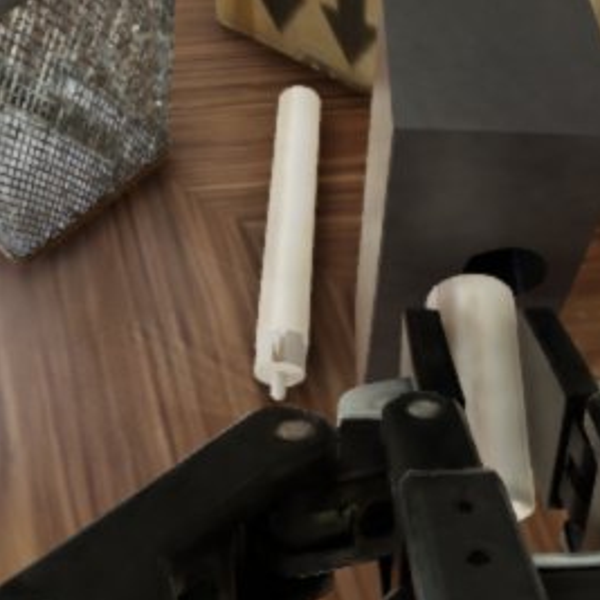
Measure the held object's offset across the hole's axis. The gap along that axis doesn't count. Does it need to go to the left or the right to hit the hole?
right
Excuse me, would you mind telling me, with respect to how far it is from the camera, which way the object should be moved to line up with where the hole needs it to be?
Farther from the camera
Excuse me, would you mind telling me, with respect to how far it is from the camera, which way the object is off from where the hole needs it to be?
Too near the camera
